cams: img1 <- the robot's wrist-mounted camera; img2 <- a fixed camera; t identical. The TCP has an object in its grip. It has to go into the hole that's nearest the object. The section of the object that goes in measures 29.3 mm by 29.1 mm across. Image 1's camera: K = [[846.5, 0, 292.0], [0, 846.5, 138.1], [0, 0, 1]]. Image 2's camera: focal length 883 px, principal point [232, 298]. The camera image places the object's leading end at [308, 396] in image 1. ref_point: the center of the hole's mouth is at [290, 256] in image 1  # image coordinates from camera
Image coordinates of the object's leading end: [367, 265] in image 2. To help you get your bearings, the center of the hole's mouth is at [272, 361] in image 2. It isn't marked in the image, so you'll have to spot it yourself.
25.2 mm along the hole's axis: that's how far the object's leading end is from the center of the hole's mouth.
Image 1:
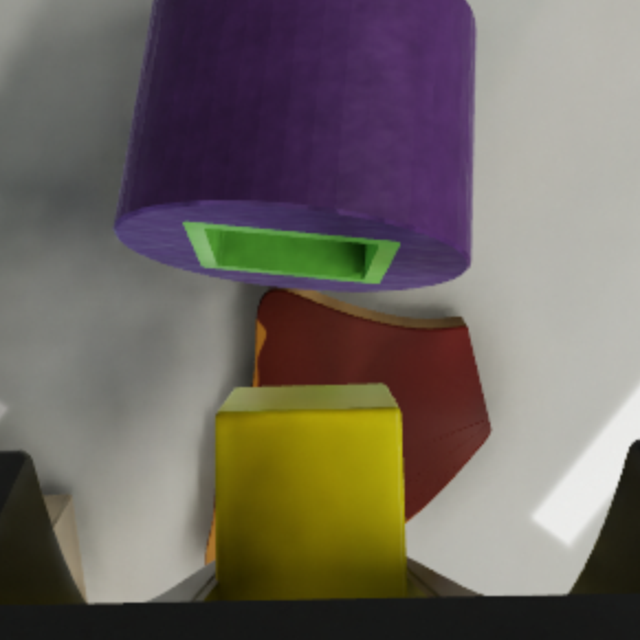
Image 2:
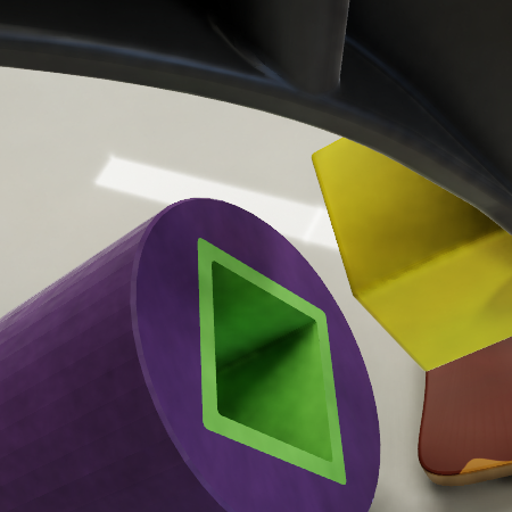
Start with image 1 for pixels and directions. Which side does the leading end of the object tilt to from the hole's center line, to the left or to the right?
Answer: left
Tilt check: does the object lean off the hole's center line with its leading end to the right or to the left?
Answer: left
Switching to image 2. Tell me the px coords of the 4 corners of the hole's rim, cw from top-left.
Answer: [211, 259], [316, 320], [333, 463], [217, 413]
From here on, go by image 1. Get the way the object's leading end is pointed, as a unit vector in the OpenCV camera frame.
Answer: [-0.03, -0.99, 0.16]
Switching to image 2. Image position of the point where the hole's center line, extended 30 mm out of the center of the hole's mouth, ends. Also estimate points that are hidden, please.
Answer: [415, 293]
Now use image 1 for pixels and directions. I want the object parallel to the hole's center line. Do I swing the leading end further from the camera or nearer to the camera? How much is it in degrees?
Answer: 12° further
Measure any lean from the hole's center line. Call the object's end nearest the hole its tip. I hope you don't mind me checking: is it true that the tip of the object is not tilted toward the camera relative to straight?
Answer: No
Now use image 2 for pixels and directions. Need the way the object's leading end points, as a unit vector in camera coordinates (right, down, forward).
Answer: [-0.84, 0.42, 0.34]
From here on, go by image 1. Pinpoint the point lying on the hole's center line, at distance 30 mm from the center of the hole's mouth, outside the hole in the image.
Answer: [274, 423]
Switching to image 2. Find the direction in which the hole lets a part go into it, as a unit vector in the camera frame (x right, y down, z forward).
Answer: [-0.73, 0.40, 0.55]
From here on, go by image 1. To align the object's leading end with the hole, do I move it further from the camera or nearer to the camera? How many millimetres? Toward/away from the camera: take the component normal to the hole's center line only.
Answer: 5.1 mm further
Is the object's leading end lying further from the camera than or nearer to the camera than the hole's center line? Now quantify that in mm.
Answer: 5.1 mm nearer
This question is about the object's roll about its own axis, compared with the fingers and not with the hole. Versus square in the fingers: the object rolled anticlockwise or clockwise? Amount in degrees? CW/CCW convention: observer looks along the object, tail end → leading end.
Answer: 2° anticlockwise
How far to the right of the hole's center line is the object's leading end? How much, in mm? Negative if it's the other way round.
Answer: 5.5
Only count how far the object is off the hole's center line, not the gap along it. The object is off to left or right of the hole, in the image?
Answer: Right
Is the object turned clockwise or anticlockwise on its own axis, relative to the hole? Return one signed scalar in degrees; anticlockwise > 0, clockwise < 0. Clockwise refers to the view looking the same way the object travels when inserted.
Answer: 2
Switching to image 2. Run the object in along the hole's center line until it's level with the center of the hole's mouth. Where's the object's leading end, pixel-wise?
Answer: [251, 325]
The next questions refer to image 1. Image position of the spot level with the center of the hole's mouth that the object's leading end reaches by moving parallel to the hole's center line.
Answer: [320, 252]
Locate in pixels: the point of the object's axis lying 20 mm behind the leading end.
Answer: [312, 519]
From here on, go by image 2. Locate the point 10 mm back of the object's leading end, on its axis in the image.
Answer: [423, 238]
